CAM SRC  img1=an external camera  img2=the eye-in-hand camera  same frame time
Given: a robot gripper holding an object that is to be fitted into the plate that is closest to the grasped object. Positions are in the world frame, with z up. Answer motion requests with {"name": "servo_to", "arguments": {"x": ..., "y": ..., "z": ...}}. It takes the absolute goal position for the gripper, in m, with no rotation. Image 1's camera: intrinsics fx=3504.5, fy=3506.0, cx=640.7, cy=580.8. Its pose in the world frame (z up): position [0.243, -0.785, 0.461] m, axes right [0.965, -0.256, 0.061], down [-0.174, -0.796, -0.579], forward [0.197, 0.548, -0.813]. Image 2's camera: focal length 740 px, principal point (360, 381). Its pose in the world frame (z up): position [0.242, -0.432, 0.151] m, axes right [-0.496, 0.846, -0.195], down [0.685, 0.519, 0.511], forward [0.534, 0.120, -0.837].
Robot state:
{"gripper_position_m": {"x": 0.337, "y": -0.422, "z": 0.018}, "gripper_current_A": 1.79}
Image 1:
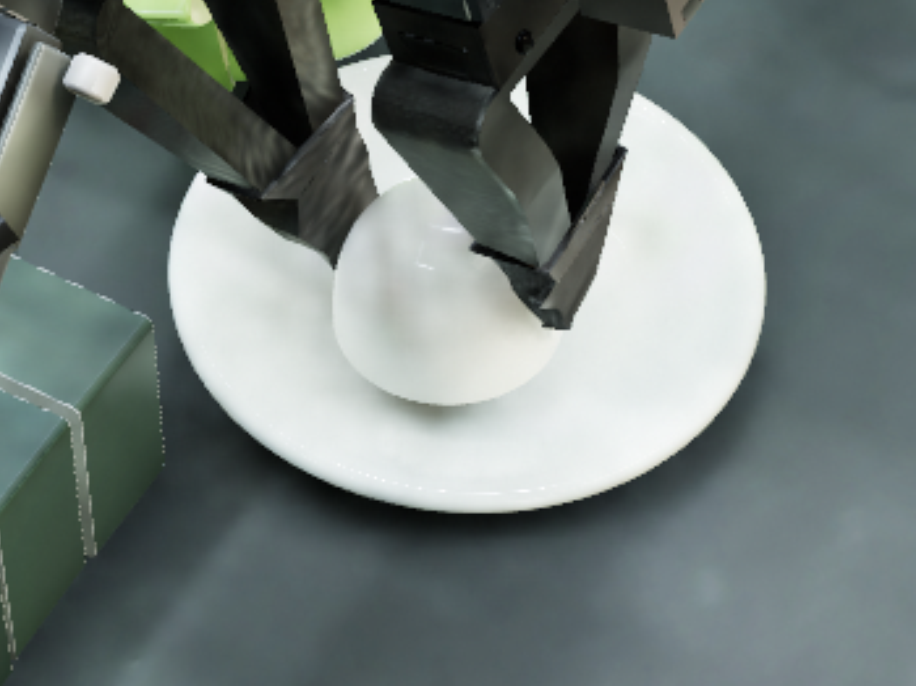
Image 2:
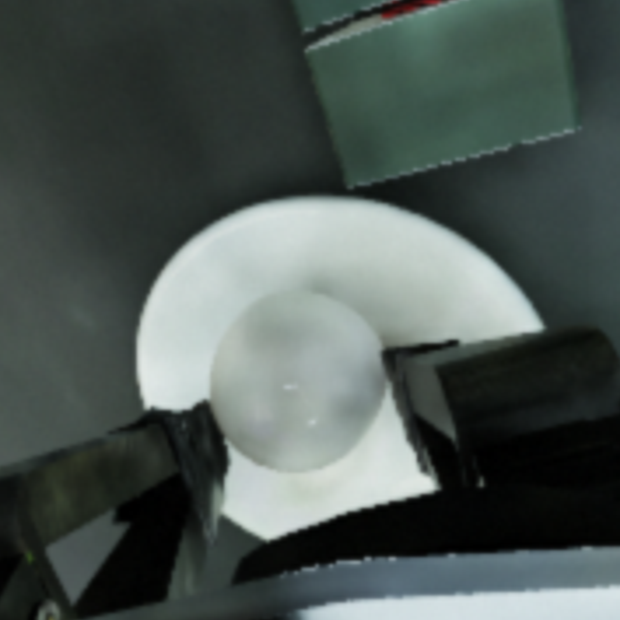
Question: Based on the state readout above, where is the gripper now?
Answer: {"x": 0.337, "y": -0.422, "z": 0.018}
